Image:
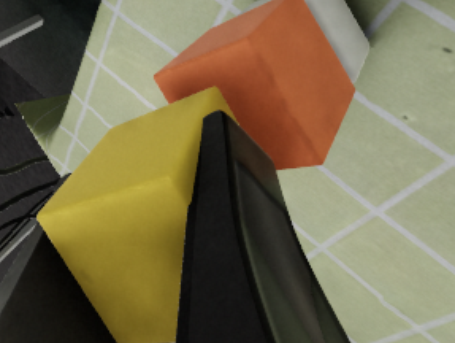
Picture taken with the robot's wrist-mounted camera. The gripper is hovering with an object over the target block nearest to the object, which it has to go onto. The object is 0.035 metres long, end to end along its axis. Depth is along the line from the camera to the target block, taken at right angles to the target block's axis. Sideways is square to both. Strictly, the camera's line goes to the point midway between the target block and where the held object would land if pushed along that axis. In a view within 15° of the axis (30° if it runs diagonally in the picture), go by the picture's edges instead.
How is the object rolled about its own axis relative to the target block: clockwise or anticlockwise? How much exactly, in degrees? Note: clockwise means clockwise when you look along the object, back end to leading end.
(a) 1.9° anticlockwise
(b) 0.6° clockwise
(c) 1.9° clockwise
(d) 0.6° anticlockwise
c
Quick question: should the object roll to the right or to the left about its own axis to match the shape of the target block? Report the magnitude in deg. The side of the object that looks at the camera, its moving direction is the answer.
1.9° left
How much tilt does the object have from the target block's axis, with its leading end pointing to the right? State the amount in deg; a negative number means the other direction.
-9.0
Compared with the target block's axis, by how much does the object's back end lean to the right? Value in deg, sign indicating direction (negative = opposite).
9.0
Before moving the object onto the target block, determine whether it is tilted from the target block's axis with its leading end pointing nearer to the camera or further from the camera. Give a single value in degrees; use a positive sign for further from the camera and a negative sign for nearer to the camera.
13.9
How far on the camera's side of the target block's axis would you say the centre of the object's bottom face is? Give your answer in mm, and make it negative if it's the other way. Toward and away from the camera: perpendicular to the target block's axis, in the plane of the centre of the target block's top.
-12
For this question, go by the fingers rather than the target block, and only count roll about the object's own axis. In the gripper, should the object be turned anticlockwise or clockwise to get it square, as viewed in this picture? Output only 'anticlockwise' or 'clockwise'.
anticlockwise
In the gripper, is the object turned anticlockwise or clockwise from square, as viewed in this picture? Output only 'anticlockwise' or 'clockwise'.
clockwise
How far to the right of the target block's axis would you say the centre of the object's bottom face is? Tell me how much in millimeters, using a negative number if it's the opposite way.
0
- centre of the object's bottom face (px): [191, 161]
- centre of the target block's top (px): [227, 117]
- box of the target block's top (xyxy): [149, 36, 324, 180]
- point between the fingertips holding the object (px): [165, 172]
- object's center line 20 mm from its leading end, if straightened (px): [147, 216]
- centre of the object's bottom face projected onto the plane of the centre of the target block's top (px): [208, 140]
